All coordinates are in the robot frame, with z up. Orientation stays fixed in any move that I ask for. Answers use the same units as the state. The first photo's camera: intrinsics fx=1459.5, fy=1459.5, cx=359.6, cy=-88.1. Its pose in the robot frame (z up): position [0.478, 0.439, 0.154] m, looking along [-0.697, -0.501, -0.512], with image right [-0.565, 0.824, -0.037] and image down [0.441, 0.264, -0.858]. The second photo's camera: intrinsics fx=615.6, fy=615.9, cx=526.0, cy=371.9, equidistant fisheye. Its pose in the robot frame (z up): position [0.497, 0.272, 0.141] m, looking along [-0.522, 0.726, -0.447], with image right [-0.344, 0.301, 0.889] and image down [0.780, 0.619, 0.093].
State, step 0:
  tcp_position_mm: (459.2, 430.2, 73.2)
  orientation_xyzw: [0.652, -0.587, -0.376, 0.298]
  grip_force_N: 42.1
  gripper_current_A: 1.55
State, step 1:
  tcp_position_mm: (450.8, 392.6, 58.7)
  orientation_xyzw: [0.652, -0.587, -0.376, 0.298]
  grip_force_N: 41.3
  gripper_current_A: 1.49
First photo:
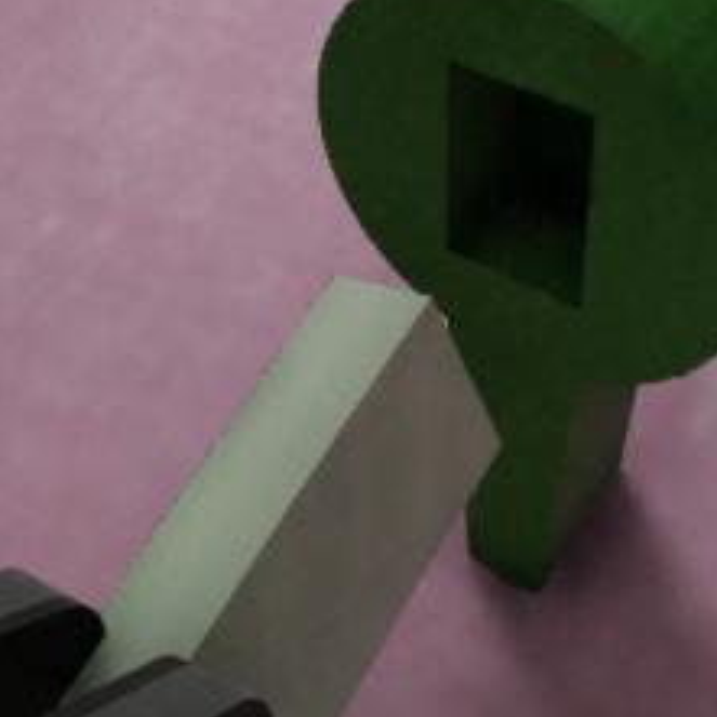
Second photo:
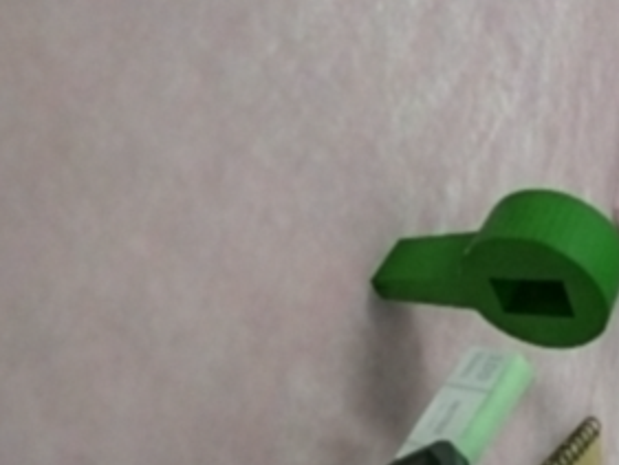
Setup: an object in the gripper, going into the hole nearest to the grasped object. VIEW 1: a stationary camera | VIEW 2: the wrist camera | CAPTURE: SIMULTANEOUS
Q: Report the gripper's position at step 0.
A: (459.2, 430.2, 73.2)

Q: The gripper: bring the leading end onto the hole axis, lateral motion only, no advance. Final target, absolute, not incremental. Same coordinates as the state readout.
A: (450.8, 389.9, 60.5)

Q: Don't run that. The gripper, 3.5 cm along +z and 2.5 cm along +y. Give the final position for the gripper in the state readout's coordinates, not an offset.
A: (450.8, 417.6, 93.7)

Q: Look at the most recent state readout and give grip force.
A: 41.3 N
